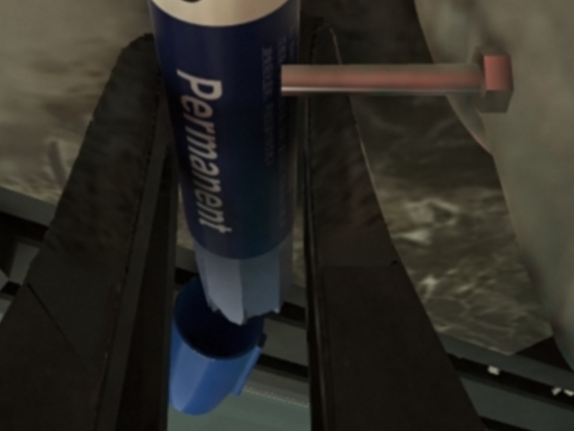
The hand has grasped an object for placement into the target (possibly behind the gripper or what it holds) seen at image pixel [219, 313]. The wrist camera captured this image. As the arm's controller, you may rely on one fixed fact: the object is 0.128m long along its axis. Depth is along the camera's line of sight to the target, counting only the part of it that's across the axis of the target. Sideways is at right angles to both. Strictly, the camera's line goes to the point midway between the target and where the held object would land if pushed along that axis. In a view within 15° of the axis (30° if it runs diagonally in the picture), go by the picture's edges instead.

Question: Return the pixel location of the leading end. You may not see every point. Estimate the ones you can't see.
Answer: [246, 281]
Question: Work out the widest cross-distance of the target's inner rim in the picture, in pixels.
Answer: 87 px
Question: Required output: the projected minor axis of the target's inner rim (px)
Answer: 78 px
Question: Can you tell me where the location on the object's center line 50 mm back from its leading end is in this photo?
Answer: [235, 132]
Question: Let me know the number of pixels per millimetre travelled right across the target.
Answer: 4.5
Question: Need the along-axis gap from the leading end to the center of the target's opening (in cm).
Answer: 2.01 cm
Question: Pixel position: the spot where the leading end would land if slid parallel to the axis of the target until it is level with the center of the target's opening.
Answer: [227, 327]
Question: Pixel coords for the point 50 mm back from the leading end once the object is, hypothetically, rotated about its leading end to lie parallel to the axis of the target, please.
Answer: [312, 122]
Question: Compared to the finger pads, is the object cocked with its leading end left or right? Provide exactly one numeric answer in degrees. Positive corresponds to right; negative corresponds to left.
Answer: 0
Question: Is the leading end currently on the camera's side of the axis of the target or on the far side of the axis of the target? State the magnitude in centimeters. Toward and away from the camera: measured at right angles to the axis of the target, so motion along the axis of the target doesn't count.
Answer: camera's side, 0.21 cm
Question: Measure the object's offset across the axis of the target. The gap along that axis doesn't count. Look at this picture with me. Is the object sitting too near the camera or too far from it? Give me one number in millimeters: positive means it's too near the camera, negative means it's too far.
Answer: +2.1 mm
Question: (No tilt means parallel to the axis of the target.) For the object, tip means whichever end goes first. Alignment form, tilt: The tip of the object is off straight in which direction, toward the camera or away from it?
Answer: The tip is off straight by 8° away from the camera.
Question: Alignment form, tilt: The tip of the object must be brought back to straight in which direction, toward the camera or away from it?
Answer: The tip must be brought back 8° toward the camera.
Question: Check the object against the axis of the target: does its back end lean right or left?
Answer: left
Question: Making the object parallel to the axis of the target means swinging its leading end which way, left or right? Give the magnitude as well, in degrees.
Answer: left, 12 degrees
